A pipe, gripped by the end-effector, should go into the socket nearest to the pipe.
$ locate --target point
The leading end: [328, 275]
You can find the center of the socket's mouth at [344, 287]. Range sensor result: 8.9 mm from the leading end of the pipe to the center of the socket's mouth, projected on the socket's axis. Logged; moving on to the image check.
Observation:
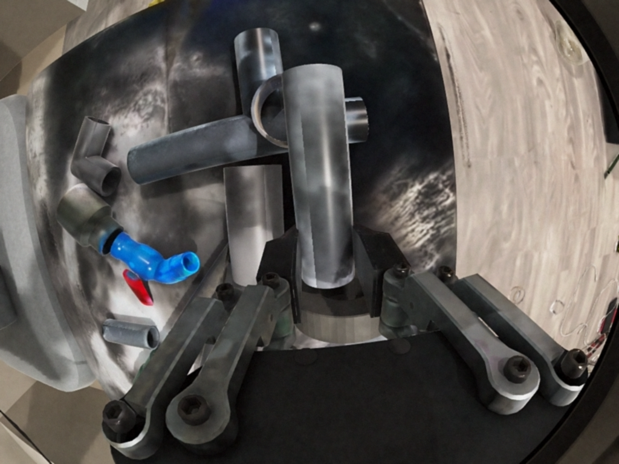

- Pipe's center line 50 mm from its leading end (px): [320, 176]
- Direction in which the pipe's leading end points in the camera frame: [0.09, 0.94, 0.32]
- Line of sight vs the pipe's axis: 62°
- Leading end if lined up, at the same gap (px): [344, 272]
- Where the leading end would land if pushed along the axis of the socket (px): [329, 291]
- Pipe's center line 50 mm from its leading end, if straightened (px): [321, 175]
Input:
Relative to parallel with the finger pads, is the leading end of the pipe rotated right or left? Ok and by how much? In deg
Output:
Right, 1°
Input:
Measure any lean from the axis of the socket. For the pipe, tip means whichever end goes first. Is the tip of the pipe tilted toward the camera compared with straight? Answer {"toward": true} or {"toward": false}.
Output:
{"toward": false}
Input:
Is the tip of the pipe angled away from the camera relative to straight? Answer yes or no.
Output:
yes
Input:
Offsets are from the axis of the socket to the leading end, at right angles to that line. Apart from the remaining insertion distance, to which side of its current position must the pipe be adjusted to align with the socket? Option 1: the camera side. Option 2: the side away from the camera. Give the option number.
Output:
2
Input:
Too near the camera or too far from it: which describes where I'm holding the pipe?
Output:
Too near the camera.
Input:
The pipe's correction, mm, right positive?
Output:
8.2 mm
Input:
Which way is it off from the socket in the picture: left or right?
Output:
Left
